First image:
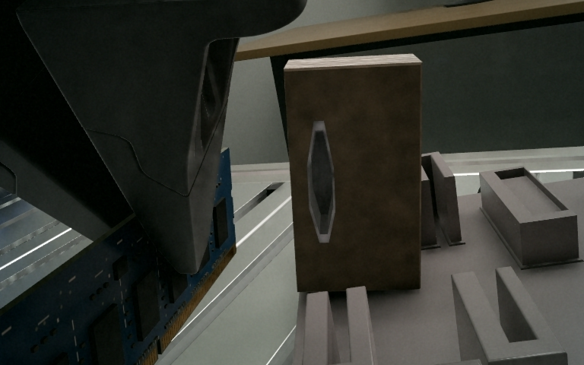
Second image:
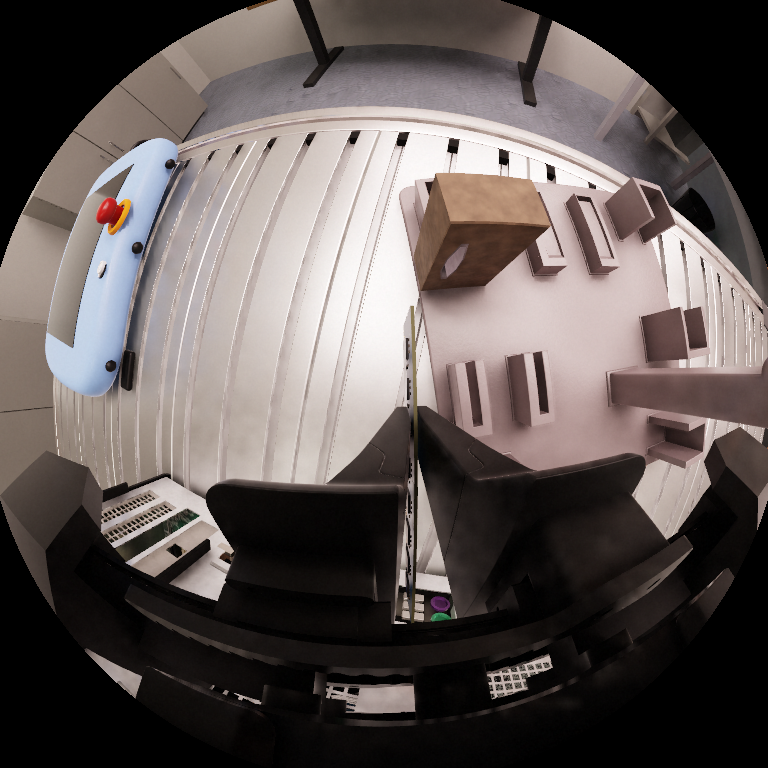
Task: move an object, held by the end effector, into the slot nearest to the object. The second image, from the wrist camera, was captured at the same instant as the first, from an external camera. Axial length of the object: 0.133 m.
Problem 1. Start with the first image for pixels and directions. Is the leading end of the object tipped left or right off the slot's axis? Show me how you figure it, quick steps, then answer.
Leading end at [230, 200]
50 mm back along its center line: [159, 275]
If it were straight, that would be at [191, 285]
The difference has a component of 33.8 px left
At about 5.11 px/mm, that's 33.8 / 5.11 = 6.6 mm
Its tail end leans asin(6.6 / 50) = 8° that way, so its leading end points right
Answer: right
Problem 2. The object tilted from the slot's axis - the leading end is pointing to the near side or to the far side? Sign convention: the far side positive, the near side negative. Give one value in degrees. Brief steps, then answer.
Leading end at [230, 200]
50 mm back along its center line: [159, 275]
If it were straight, that would be at [191, 285]
The difference has a component of 1.3 px to the near side
At about 4.53 px/mm, that's 1.3 / 4.53 = 0.3 mm
Its tail end leans asin(0.3 / 50) = 0° that way
Answer: 0
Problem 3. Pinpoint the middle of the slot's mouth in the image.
[321, 183]
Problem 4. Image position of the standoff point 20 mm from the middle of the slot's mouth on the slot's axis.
[319, 206]
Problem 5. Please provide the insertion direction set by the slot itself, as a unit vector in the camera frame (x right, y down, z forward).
[0.06, -0.31, 0.95]
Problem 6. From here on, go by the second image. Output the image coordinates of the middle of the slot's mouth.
[452, 263]
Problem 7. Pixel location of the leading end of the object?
[407, 316]
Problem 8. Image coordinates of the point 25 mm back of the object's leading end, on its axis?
[409, 379]
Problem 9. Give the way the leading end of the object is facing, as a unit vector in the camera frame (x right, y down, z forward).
[-0.02, -1.00, 0.03]
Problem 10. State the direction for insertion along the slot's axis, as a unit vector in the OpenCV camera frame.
[-0.14, -0.99, -0.01]
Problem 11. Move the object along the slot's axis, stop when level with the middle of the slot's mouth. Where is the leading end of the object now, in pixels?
[399, 265]
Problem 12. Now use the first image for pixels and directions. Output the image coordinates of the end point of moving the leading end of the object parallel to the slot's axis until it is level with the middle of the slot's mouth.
[242, 176]
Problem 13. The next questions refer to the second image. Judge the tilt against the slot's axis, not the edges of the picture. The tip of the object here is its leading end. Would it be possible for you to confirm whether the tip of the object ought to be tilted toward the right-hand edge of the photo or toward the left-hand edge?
It ought to be tilted toward the left-hand edge.
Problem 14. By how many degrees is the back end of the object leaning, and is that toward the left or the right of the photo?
6°, toward the left.
